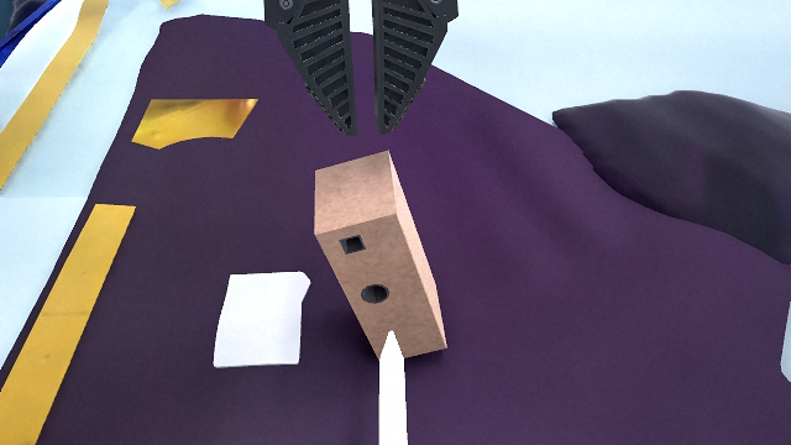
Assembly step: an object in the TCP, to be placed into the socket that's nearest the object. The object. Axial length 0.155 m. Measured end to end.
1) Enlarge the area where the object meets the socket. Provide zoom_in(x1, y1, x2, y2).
zoom_in(310, 210, 490, 390)
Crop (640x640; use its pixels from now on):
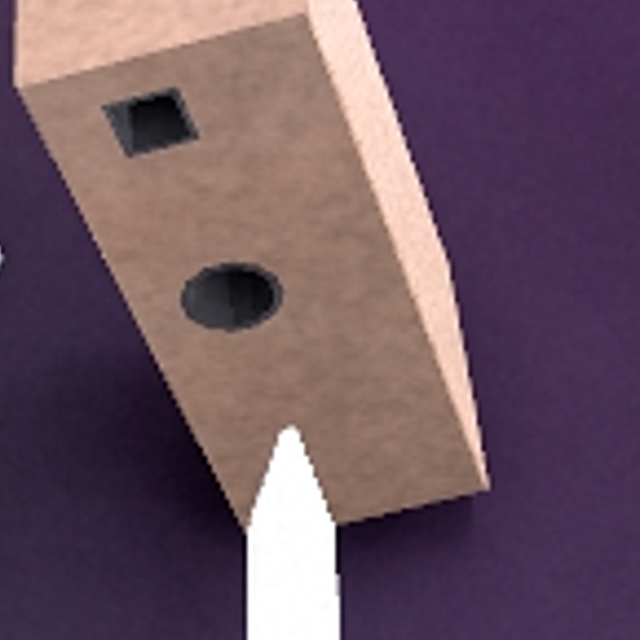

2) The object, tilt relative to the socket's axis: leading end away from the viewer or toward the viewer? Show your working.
Leading end at (289, 431)
20 mm back along its center line: (291, 564)
If it were straight, that would be at (305, 592)
The difference has a component of 24.8 px toward the viewer
At about 5.91 px/mm, that's 24.8 / 5.91 = 4.2 mm
Its tail end leans asin(4.2 / 20) = 12° that way, so its leading end points away from the viewer
=> Away

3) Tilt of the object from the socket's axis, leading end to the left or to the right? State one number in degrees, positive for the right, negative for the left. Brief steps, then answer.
Leading end at (289, 431)
20 mm back along its center line: (291, 564)
If it were straight, that would be at (305, 592)
The difference has a component of 11.7 px to the left
At about 10.23 px/mm, that's 11.7 / 10.23 = 1.1 mm
Its tail end leans asin(1.1 / 20) = 3° that way, so its leading end points to the right
=> 3

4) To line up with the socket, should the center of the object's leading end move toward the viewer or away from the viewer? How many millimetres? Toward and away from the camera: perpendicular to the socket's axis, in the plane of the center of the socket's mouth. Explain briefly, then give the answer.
Leading end at (289, 431), socket at (232, 297)
Gap along the axis ≈ 25.0 mm
Pushed straight in, it lands at (271, 257)
Its miss has a component of 36.2 px toward the viewer
Scale that way ≈ 5.87 px/mm
Offset = 36.2 / 5.87 = 6.2 mm
=> 6.2 mm away

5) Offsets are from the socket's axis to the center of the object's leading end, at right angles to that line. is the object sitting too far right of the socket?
yes

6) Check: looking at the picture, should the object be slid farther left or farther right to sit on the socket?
Farther left

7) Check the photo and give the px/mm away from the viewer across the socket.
5.8

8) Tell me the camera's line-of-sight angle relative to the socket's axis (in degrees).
48

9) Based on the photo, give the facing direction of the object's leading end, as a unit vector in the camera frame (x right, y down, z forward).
[-0.02, -0.50, 0.87]
